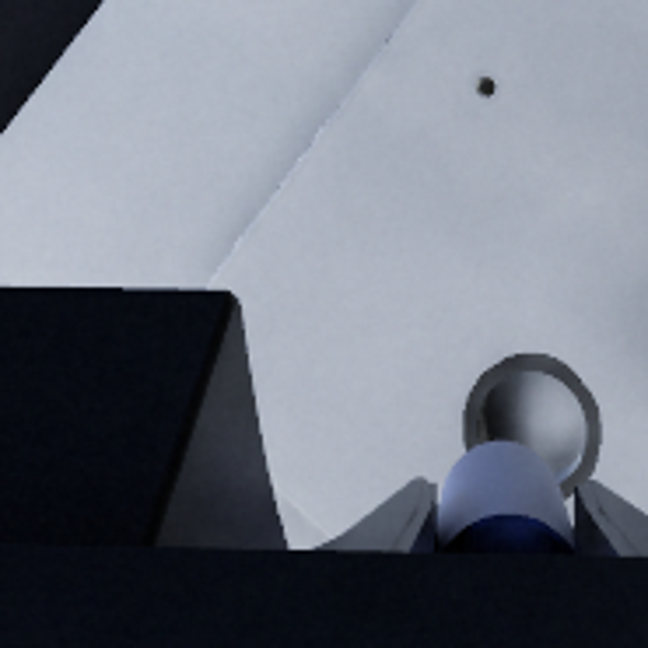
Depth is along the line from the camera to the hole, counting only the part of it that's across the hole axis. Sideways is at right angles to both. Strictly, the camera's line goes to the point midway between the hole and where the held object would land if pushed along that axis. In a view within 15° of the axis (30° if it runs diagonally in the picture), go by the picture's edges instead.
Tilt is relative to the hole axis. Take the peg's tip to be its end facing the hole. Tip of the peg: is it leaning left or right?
Left.
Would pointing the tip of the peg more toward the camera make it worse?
No
